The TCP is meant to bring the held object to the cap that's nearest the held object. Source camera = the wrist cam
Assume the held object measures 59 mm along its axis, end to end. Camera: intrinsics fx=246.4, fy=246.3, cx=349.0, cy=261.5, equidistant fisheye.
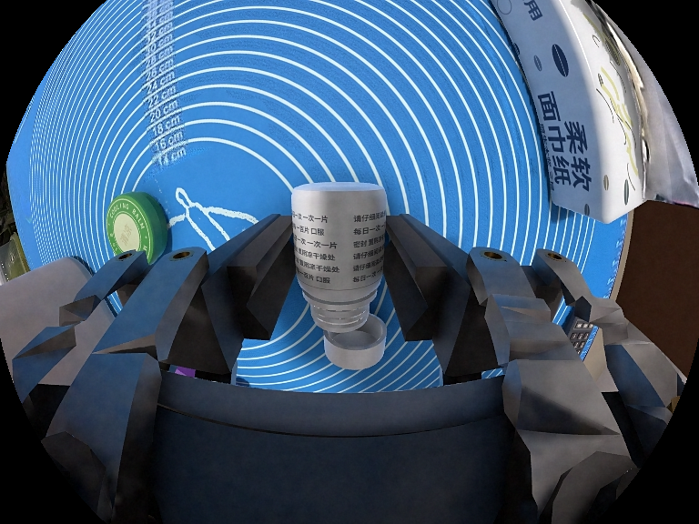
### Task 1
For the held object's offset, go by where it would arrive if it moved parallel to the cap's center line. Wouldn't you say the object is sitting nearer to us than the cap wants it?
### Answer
Yes
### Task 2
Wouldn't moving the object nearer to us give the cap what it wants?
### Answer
No
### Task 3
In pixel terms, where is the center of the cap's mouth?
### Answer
(355, 327)
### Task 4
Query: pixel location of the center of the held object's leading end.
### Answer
(340, 316)
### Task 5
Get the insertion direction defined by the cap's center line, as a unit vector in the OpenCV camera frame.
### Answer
[-0.01, 0.92, 0.40]
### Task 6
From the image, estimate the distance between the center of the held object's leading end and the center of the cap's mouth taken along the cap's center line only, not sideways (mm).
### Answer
10.1
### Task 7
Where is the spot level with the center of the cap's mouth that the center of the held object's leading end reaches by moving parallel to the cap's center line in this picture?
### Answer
(340, 332)
